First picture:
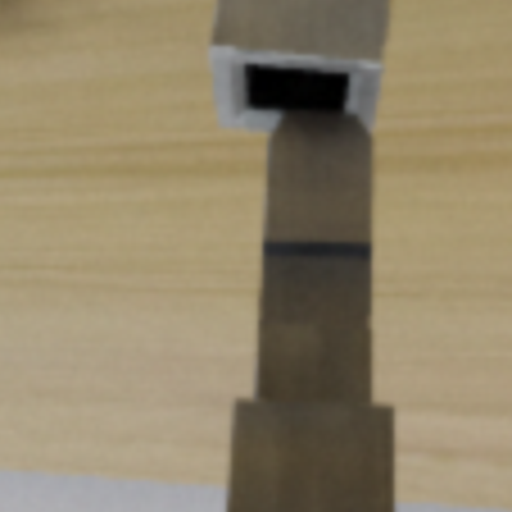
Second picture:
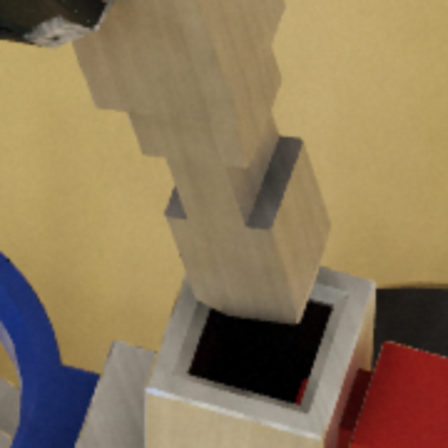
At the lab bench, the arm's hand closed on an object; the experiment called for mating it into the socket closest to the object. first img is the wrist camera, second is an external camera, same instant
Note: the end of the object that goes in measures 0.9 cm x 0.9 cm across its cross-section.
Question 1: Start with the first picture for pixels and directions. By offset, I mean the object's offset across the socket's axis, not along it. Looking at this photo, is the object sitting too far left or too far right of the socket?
It's sitting too far right.

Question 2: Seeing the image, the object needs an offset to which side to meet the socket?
The left

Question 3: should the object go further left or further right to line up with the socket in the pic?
further left

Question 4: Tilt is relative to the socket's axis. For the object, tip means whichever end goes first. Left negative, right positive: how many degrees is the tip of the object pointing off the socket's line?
-5°

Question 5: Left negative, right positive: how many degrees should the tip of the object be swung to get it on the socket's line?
5°

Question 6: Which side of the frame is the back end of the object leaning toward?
Right

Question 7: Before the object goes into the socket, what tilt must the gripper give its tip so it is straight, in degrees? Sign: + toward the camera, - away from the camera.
+15°

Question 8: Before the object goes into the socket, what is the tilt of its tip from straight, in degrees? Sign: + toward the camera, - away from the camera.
-15°

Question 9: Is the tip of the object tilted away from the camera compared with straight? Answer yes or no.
yes
